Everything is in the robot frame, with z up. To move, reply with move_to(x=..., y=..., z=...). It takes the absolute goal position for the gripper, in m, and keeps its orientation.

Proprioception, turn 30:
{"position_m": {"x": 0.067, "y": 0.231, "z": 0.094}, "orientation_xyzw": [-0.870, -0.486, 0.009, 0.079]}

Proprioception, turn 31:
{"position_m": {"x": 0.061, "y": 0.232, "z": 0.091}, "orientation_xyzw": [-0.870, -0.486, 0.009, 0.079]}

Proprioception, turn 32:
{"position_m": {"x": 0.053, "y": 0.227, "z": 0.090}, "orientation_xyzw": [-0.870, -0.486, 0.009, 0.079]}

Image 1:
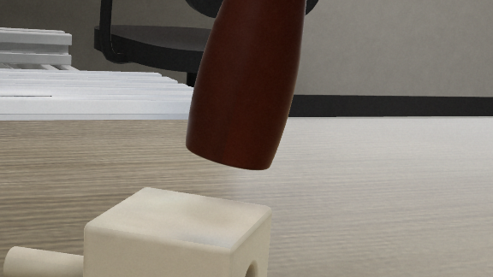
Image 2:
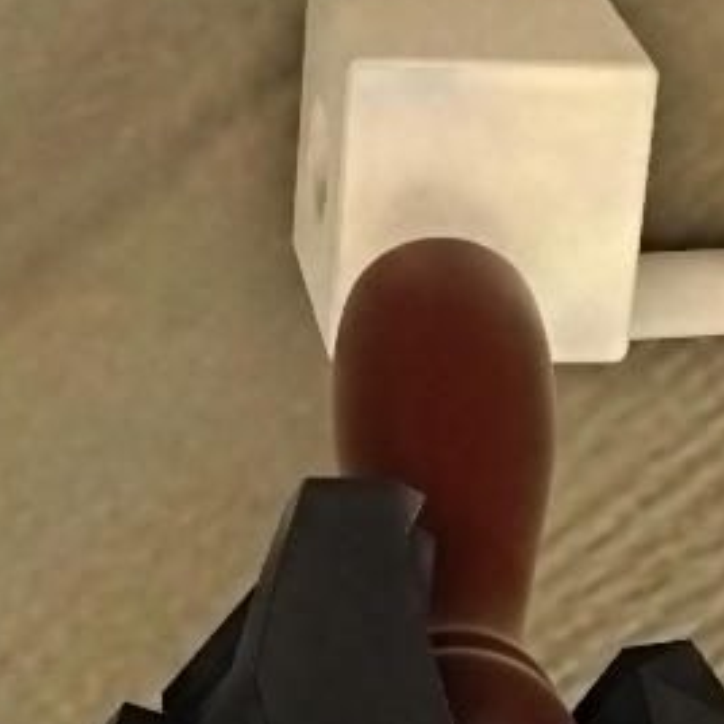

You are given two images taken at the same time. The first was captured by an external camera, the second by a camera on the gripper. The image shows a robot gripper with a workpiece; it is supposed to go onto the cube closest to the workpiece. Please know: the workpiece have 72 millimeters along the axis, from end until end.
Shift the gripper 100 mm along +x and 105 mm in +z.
move_to(x=0.153, y=0.227, z=0.195)

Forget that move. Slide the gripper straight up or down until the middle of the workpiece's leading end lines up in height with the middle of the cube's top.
move_to(x=0.053, y=0.227, z=0.079)
